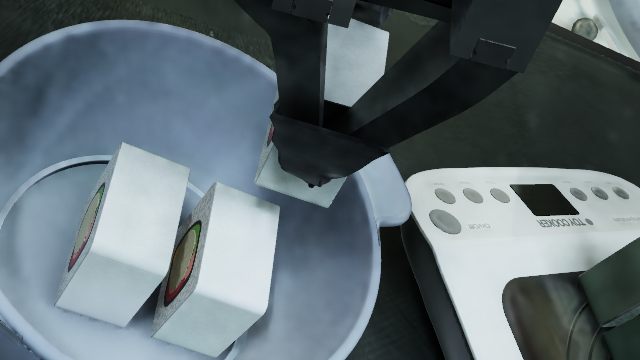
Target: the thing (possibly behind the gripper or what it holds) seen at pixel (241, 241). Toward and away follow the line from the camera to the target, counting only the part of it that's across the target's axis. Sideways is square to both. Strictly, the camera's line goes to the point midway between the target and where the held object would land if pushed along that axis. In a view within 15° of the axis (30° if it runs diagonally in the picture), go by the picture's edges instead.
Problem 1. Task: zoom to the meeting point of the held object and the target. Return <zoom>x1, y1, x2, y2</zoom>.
<zoom>50, 0, 410, 360</zoom>
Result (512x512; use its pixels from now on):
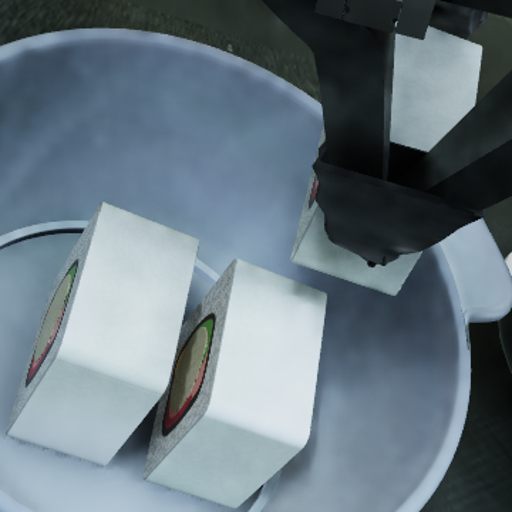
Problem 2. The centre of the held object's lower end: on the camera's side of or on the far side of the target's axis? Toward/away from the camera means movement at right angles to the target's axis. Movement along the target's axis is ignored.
far side
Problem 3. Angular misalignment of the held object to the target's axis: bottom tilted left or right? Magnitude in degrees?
right, 9 degrees
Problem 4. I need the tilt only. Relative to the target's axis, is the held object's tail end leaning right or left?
left
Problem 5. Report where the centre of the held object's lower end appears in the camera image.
(287, 244)
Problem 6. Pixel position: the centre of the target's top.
(272, 343)
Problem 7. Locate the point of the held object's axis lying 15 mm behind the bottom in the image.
(307, 201)
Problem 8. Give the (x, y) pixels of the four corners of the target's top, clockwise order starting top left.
(236, 254), (329, 290), (311, 438), (209, 404)
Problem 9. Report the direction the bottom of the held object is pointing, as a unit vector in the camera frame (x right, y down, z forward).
[-0.33, 0.57, 0.75]
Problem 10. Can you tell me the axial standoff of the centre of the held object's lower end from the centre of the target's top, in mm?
4 mm
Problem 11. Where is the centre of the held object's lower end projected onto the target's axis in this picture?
(280, 335)
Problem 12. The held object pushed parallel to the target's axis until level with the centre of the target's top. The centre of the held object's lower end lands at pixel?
(279, 253)
